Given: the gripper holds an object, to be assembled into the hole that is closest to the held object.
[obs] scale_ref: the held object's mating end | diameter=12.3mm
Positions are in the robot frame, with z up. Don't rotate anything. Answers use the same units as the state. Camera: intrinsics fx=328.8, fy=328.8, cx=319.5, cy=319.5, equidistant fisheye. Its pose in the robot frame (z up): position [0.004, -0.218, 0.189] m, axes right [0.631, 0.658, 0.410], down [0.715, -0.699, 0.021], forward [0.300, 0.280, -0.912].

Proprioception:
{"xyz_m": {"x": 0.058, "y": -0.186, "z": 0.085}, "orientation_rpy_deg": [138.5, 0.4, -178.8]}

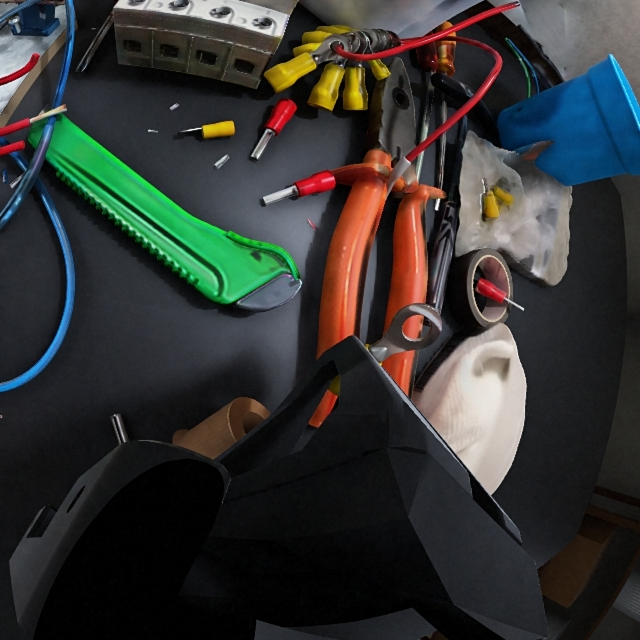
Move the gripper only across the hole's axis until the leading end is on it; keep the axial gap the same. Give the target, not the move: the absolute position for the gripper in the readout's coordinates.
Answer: {"x": 0.054, "y": -0.191, "z": 0.093}
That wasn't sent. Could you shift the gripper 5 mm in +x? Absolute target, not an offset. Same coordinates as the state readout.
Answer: {"x": 0.063, "y": -0.186, "z": 0.085}
